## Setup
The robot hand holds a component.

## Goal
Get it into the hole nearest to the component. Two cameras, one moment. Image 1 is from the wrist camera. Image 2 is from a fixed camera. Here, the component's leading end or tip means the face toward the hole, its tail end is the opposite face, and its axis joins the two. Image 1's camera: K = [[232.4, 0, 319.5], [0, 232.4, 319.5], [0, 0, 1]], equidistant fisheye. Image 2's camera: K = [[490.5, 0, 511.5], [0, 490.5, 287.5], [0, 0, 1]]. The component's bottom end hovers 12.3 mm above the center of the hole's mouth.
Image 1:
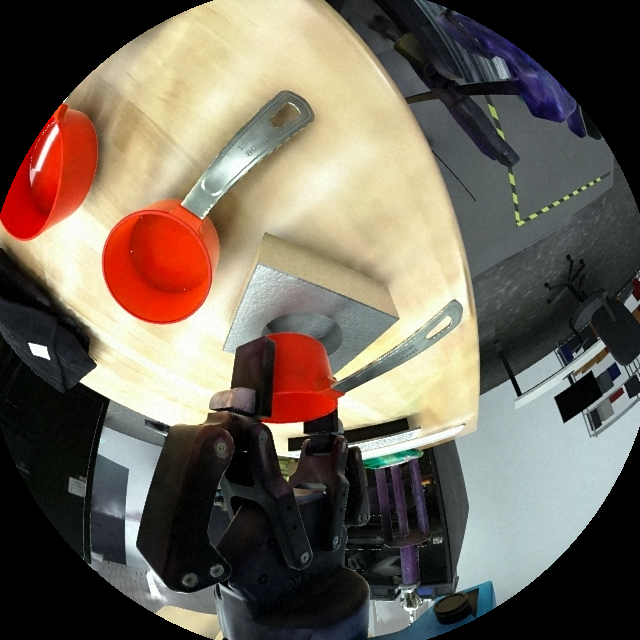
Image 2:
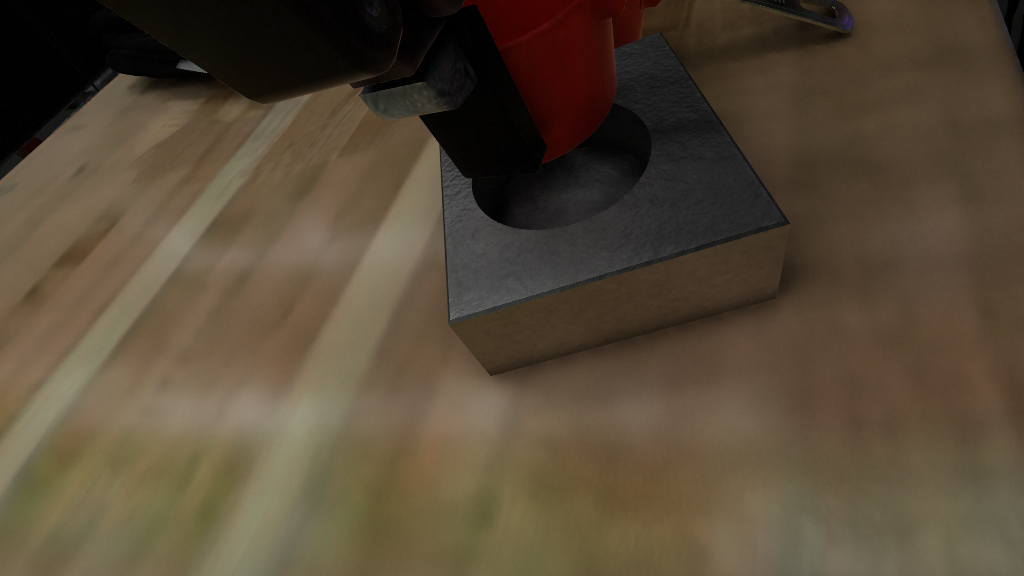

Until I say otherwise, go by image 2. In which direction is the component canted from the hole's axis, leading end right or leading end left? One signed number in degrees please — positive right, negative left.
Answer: -1

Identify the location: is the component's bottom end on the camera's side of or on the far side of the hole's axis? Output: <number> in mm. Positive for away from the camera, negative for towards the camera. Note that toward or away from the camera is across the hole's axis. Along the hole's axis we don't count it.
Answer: +10.6

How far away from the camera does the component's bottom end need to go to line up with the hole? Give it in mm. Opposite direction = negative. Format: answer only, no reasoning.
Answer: -10.6

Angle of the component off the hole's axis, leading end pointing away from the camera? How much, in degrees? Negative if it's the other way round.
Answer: +5

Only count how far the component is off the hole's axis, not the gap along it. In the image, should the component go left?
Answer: No
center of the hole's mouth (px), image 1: (302, 340)
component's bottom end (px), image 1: (284, 355)
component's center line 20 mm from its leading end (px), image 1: (286, 385)
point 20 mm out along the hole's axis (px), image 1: (302, 367)
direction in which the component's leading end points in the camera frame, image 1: [-0.15, -0.76, 0.64]
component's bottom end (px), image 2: (527, 107)
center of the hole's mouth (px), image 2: (556, 159)
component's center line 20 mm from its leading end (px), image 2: (506, 44)
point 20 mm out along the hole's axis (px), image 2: (538, 100)
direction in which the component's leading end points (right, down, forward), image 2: [0.28, 0.50, 0.82]
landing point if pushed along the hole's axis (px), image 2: (538, 142)
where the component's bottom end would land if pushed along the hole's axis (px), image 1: (284, 339)

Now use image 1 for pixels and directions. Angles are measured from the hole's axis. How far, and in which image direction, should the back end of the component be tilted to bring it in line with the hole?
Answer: 5° to the left

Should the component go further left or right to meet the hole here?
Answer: right

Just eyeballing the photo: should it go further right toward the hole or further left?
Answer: It should go further right.

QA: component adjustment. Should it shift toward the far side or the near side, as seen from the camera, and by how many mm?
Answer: Far side, 0.9 mm
